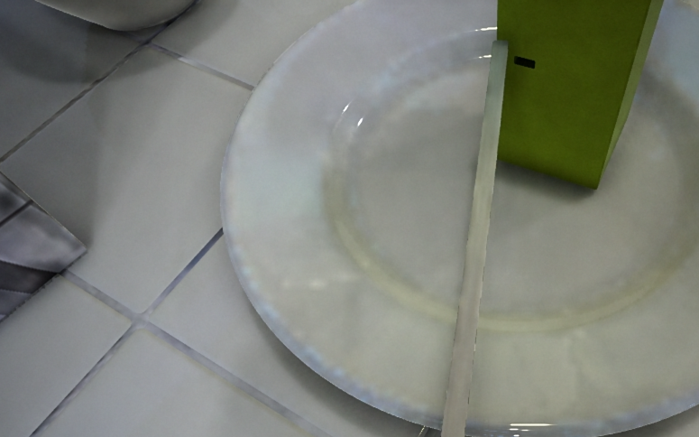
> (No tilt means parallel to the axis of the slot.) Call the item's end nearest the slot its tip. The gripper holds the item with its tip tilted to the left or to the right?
The tip is tilted to the left.

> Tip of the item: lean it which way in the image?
Right

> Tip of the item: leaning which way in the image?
Left

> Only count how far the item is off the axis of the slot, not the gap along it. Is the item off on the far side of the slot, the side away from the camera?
No

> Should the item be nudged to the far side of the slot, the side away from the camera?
Yes

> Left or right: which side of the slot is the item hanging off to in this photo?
left

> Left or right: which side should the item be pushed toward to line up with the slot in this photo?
right
